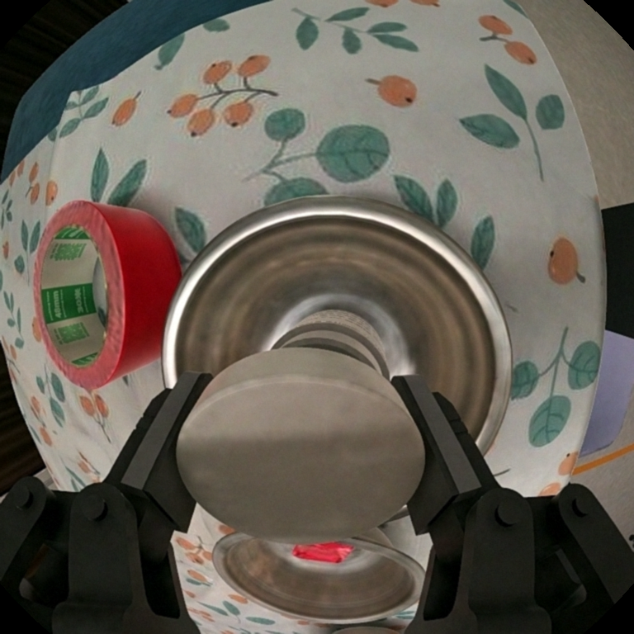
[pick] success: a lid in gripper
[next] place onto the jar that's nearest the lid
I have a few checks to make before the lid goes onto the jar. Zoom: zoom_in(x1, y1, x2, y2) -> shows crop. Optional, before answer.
zoom_in(160, 250, 530, 620)
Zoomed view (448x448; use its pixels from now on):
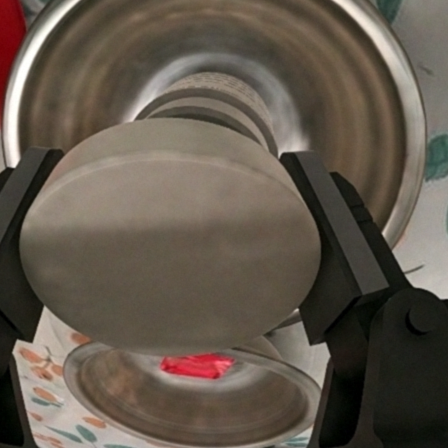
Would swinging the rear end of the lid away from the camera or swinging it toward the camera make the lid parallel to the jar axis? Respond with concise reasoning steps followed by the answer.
Leading end at [170, 239]
10 mm back along its center line: [169, 277]
If it were straight, that would be at [157, 272]
The difference has a component of 1.9 px away from the camera
At about 4.15 px/mm, that's 1.9 / 4.15 = 0.5 mm
Its rear end leans asin(0.5 / 10) = 3° that way, so its leading end points toward the camera
Answer: toward
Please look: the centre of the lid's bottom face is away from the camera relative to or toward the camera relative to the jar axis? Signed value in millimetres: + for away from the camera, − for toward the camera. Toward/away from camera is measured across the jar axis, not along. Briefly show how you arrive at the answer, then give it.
Leading end at [170, 239], jar at [192, 183]
Gap along the axis ≈ 29.4 mm
Pushed straight on, it lands at [194, 177]
Its miss has a component of 6.2 px toward the camera
Scale that way ≈ 3.3 px/mm
Offset = 6.2 / 3.3 = 1.9 mm
Answer: -1.9
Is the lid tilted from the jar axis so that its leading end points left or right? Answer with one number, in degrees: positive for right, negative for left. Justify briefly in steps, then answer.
Leading end at [170, 239]
10 mm back along its center line: [169, 277]
If it were straight, that would be at [157, 272]
The difference has a component of 13.1 px right
At about 5.99 px/mm, that's 13.1 / 5.99 = 2.2 mm
Its rear end leans asin(2.2 / 10) = 13° that way, so its leading end points left
Answer: -13
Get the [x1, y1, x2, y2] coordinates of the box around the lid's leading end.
[40, 116, 300, 315]
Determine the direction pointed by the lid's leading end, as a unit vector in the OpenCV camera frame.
[-0.03, -0.27, 0.96]
